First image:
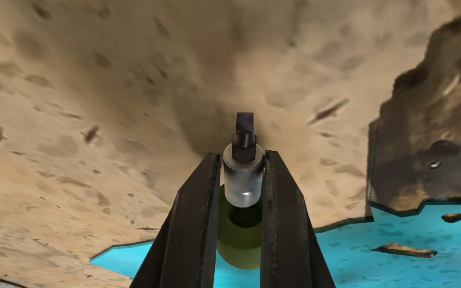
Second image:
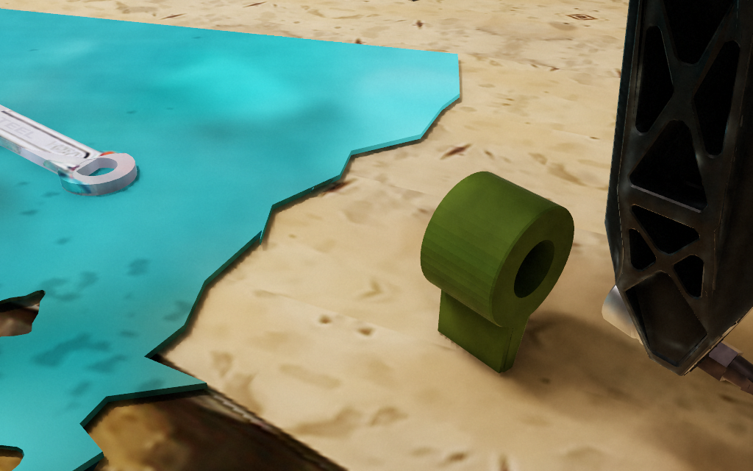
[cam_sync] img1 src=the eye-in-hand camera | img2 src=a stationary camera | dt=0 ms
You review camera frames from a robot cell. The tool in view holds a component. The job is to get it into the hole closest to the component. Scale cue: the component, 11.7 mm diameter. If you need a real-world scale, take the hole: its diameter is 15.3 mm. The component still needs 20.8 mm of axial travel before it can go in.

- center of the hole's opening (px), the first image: (246, 209)
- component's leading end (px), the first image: (242, 192)
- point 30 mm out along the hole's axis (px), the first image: (241, 163)
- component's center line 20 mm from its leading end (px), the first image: (243, 153)
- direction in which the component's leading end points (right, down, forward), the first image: [0.01, 0.67, 0.74]
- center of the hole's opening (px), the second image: (534, 269)
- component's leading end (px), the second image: (618, 295)
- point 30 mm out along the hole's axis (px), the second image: (652, 334)
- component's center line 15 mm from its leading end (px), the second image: (681, 335)
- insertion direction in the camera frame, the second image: [-0.68, -0.43, 0.60]
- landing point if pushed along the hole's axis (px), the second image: (537, 251)
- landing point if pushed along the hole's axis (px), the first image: (245, 221)

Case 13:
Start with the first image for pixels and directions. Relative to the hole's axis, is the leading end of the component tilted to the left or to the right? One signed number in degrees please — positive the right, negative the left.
-4.5

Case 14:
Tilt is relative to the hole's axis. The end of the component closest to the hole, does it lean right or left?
It leans left.

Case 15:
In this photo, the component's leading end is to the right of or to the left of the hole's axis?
left

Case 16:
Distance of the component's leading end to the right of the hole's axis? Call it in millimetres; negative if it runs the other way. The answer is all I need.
-0.7

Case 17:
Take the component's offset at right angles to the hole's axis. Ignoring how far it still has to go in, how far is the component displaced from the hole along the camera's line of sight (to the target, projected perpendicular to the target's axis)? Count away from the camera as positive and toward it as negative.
-5.0 mm

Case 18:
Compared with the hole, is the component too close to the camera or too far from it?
Too close

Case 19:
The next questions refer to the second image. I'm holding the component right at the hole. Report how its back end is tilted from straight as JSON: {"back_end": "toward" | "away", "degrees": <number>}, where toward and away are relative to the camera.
{"back_end": "toward", "degrees": 2.3}

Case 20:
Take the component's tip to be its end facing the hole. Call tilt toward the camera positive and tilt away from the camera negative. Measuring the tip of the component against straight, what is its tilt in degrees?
-2.3°
